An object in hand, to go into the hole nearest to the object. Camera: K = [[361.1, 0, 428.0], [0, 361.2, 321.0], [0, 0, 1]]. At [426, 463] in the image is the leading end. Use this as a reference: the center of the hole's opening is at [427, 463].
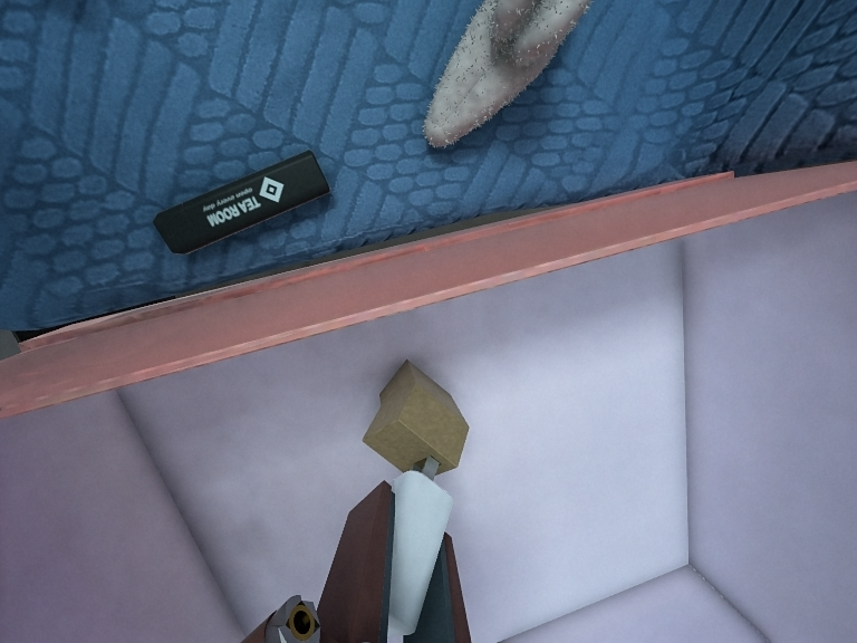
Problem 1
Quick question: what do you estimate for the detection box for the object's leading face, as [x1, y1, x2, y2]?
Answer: [413, 454, 439, 472]
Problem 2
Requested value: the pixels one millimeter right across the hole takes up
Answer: 2.1
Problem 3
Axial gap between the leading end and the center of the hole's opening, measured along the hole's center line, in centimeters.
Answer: 0.1 cm
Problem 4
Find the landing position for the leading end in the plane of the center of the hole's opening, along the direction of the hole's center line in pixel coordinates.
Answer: [427, 461]
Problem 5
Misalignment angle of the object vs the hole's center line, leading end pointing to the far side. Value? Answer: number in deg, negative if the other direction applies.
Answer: 3
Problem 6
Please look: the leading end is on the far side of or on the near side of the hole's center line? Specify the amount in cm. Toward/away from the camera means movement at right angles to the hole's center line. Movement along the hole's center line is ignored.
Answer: 0.2 cm to the near side
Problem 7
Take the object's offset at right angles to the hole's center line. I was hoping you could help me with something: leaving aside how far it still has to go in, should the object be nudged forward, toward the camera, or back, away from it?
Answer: back
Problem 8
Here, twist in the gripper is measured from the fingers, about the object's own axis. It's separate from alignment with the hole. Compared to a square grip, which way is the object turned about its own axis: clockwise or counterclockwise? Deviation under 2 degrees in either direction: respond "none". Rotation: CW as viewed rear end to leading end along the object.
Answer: Counterclockwise
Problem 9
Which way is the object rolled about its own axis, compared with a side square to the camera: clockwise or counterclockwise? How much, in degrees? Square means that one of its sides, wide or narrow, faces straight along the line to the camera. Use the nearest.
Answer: 22 degrees clockwise
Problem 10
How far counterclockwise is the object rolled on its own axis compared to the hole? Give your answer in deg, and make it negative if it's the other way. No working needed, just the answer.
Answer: 5
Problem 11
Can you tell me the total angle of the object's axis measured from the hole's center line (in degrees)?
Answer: 3
